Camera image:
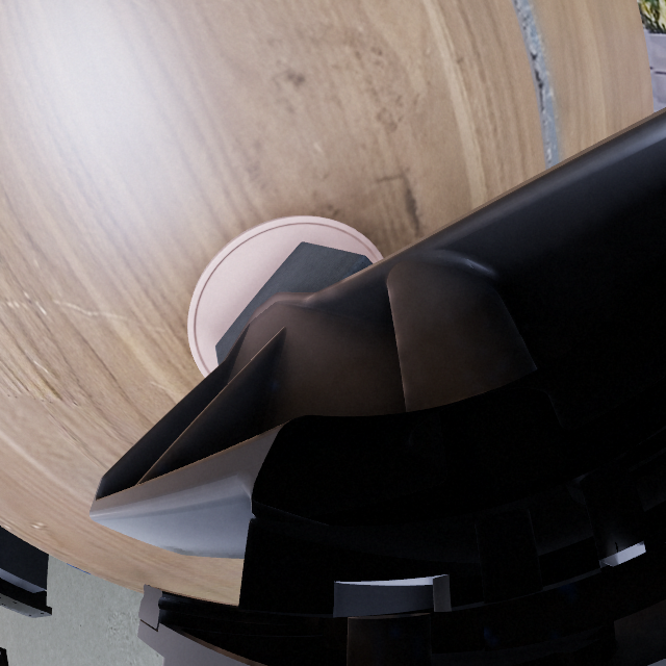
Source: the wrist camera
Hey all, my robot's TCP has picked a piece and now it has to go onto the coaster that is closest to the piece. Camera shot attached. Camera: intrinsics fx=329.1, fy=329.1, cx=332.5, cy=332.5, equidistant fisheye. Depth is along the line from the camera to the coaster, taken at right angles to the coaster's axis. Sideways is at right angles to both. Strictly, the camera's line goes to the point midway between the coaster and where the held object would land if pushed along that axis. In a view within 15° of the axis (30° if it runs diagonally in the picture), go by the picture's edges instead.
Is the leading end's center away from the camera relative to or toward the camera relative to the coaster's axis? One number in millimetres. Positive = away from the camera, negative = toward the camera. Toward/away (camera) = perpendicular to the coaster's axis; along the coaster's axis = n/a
-0.8

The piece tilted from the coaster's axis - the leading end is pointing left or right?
left

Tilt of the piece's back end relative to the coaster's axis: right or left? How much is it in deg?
right, 5 degrees

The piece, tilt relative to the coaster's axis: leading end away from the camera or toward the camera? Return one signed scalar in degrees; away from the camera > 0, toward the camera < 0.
9

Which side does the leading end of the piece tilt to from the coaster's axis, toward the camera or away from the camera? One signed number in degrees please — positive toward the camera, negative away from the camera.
-9

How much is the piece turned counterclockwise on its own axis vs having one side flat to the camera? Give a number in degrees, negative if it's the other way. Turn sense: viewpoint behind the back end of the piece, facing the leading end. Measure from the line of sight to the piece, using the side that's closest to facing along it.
7
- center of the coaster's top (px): (298, 325)
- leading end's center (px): (303, 331)
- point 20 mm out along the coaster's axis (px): (314, 349)
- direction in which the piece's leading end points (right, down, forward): [-0.38, -0.32, 0.87]
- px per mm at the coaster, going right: 2.3
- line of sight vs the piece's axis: 26 degrees
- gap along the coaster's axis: 7.2 mm
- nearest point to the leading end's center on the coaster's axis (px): (303, 333)
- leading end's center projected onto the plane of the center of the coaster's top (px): (298, 323)
